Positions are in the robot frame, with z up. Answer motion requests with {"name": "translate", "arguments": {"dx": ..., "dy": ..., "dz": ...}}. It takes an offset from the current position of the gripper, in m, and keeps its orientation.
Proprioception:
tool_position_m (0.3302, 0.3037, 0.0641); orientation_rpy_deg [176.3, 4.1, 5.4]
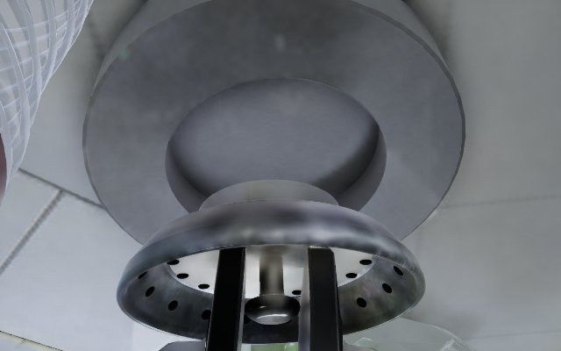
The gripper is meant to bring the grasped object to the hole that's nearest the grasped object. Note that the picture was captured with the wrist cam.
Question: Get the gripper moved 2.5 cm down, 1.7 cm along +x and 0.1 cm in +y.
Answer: {"name": "translate", "arguments": {"dx": 0.0170, "dy": 0.0010, "dz": -0.0250}}

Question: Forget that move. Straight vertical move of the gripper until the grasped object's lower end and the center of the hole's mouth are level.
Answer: {"name": "translate", "arguments": {"dx": 0.0000, "dy": 0.0000, "dz": -0.0275}}
